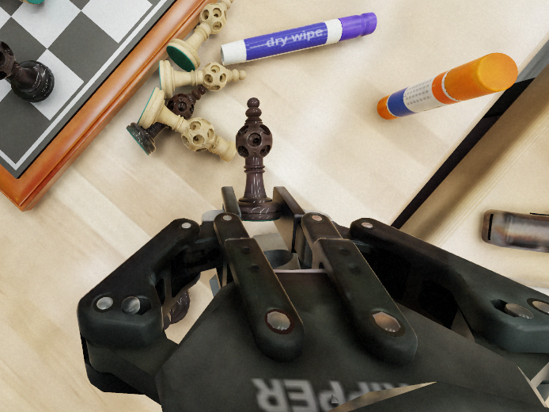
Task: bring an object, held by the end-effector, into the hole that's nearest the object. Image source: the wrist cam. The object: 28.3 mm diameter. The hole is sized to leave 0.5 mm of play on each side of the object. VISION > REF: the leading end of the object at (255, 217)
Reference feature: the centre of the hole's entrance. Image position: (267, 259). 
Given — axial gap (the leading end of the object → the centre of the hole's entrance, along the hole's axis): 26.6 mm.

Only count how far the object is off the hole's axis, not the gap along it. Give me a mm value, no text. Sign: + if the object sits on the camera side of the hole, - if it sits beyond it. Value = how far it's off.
5.4
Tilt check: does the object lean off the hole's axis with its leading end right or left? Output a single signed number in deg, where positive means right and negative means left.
-14.3
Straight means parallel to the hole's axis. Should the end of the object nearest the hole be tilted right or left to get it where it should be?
right
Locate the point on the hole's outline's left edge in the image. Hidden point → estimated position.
(242, 264)
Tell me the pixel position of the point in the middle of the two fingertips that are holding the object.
(252, 199)
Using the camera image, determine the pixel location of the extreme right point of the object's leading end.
(281, 217)
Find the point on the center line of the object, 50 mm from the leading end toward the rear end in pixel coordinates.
(252, 130)
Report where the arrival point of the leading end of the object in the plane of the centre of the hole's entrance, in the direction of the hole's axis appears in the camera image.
(268, 262)
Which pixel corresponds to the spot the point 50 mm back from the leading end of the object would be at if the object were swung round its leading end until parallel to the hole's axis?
(231, 133)
